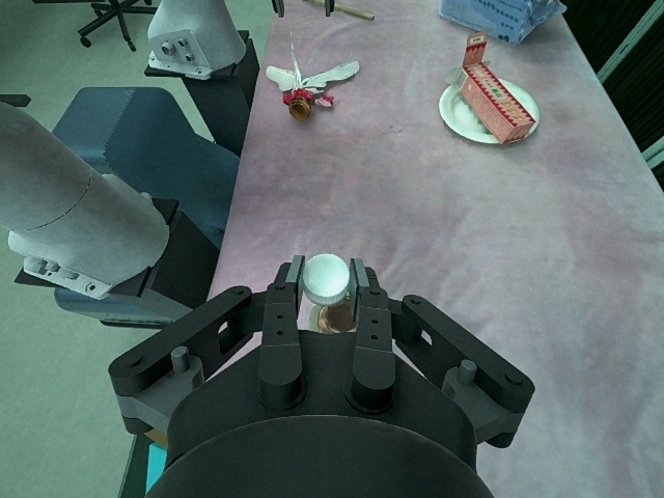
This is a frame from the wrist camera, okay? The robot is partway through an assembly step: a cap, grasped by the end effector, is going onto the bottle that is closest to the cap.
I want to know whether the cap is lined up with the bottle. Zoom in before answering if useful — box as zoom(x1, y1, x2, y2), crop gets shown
zoom(280, 220, 390, 330)
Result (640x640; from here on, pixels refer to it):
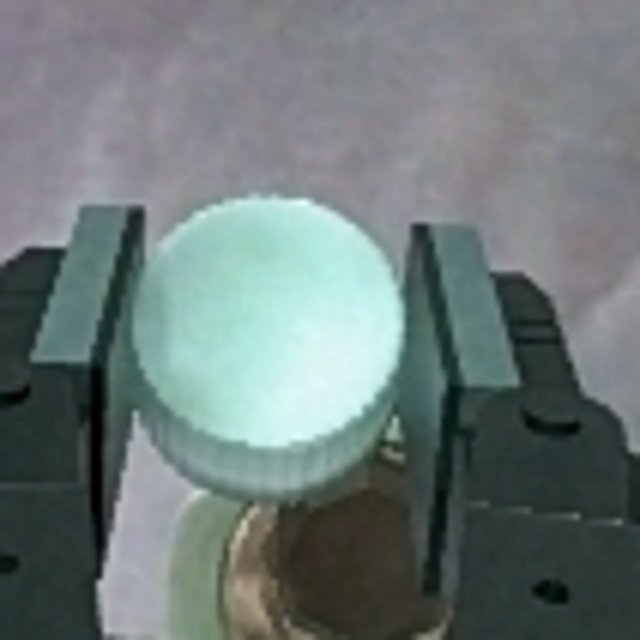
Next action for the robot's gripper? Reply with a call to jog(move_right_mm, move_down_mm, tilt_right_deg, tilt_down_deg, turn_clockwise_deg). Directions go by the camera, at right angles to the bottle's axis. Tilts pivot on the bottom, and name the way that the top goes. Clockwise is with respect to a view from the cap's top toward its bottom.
jog(10.2, 15.2, -4, 4, 0)
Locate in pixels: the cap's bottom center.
[266, 377]
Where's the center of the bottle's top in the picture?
[365, 549]
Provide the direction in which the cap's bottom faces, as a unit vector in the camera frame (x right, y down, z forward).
[-0.03, 0.49, 0.87]
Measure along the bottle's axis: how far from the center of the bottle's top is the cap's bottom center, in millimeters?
Hard to tell from nearly end-on: probably 7 to 27 mm. A look from the side would help.
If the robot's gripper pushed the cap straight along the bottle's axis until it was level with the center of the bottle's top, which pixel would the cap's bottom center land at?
[275, 419]
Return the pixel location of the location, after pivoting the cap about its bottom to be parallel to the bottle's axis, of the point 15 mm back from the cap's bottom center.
[256, 329]
